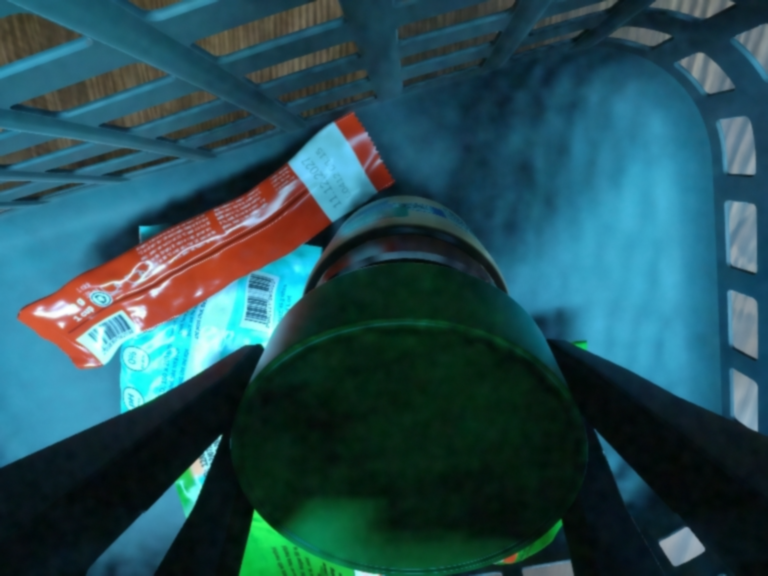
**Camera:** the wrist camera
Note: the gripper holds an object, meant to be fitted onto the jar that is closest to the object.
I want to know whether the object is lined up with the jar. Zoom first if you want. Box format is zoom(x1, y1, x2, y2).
zoom(210, 130, 630, 550)
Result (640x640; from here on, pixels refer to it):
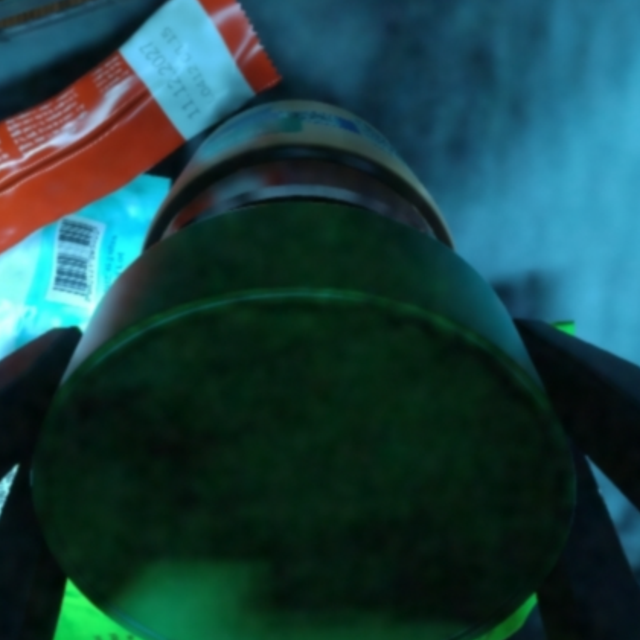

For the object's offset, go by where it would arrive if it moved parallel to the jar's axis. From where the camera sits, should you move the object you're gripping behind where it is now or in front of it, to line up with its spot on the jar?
In front

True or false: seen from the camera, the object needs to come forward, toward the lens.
True

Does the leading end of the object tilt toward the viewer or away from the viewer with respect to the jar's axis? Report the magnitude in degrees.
Toward, 7°

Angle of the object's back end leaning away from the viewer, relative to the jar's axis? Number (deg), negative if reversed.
+7

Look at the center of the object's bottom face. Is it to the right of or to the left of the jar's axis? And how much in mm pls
Left, 0.3 mm

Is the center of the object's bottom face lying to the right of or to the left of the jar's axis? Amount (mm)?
Left, 0.3 mm

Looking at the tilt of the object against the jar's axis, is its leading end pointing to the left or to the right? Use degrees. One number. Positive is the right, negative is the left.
+1

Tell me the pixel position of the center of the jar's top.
(299, 353)

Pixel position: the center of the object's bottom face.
(298, 405)

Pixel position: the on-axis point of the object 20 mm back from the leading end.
(297, 514)

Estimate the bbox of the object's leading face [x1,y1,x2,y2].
[78, 202, 525, 555]

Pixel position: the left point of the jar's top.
(126, 355)

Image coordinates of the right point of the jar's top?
(476, 352)

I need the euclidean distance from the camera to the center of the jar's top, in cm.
11.3 cm

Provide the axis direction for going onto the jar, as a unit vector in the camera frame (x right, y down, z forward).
[0.04, -0.32, 0.95]

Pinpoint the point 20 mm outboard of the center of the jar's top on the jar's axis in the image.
(300, 422)

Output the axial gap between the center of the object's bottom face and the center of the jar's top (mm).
14.6 mm

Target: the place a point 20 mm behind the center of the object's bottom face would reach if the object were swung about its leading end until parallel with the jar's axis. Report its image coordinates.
(299, 498)

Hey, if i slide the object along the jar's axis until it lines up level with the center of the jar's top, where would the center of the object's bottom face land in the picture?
(297, 357)
